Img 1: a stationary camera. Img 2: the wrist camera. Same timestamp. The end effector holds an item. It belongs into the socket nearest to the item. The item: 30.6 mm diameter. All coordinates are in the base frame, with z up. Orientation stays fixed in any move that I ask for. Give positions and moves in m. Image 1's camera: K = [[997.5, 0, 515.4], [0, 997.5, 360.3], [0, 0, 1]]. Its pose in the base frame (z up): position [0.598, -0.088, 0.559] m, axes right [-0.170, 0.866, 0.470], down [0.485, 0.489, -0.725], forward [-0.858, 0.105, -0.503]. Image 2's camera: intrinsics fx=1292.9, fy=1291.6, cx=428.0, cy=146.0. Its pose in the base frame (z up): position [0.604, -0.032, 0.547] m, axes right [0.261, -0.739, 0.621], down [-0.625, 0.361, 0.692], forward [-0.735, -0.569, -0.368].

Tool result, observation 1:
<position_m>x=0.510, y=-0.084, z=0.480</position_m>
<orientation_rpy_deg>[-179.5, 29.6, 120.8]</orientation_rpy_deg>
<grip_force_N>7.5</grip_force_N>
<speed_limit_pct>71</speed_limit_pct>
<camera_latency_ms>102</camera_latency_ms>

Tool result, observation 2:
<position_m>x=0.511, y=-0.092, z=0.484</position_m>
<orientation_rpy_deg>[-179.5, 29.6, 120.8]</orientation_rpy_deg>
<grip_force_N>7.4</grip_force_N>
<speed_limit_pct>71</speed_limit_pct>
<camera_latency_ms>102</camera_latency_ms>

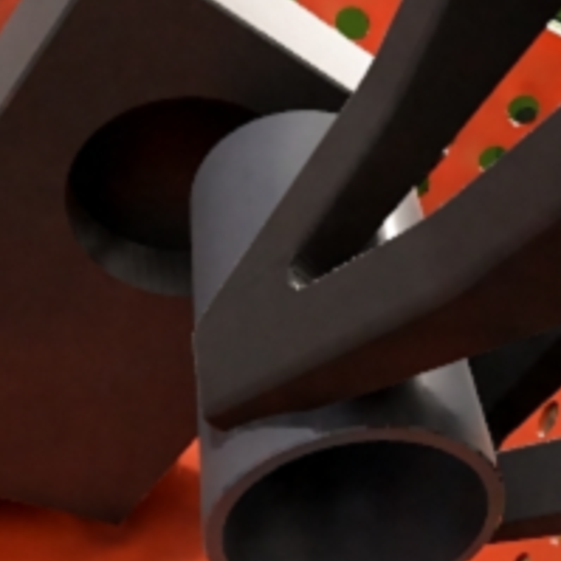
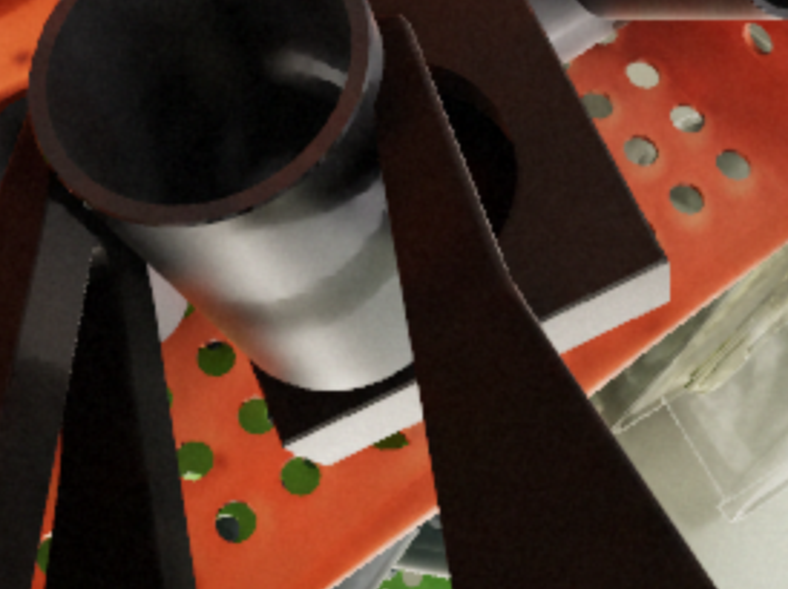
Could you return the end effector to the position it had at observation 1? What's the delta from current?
x=-0.001, y=0.008, z=-0.004
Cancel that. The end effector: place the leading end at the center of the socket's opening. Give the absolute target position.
x=0.513, y=-0.106, z=0.477
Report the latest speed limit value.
71%
